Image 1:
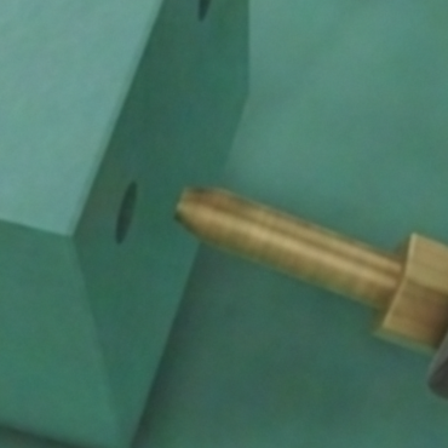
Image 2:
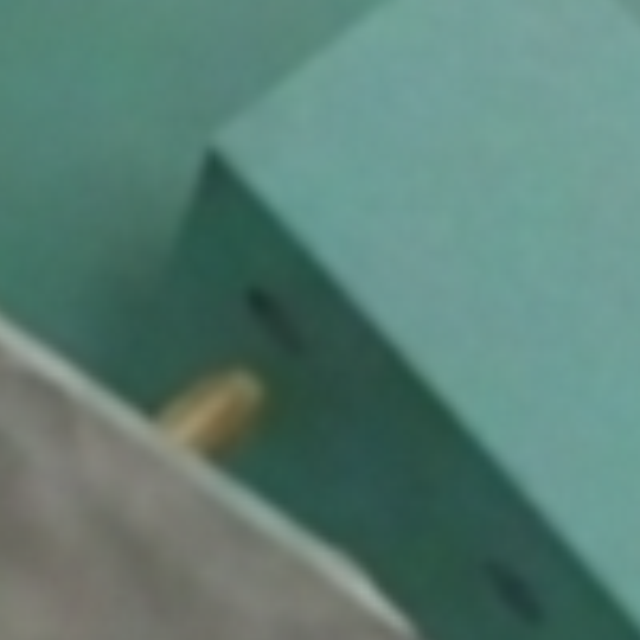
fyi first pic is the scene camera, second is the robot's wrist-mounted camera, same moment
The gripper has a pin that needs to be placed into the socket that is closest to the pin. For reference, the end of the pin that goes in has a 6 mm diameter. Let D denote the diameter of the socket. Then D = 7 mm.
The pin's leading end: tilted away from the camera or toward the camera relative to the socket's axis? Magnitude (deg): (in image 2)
14° toward

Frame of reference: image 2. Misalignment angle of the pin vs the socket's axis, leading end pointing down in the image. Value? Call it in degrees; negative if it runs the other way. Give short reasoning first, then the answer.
Leading end at [254, 383]
10 mm back along its center line: [162, 462]
If it were straight, that would be at [164, 458]
The difference has a component of 2.5 px down in the image
At about 12.18 px/mm, that's 2.5 / 12.18 = 0.2 mm
Its tail end leans asin(0.2 / 10) = 1° that way, so its leading end points up in the image
Final answer: -1

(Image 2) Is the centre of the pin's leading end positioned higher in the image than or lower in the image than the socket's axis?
lower
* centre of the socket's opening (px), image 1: [126, 212]
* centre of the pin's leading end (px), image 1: [178, 203]
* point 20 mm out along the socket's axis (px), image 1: [309, 258]
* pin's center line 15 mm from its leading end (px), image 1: [309, 252]
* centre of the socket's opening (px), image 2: [275, 321]
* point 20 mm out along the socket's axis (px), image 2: [94, 469]
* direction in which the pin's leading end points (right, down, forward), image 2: [0.76, -0.65, -0.07]
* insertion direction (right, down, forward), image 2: [0.77, -0.62, 0.17]
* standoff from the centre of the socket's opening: 4.9 mm
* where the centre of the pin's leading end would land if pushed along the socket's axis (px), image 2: [296, 348]
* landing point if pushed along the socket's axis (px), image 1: [135, 192]

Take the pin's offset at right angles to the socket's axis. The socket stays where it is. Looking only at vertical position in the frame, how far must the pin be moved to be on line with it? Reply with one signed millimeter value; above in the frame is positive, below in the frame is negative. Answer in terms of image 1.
-2.3 mm
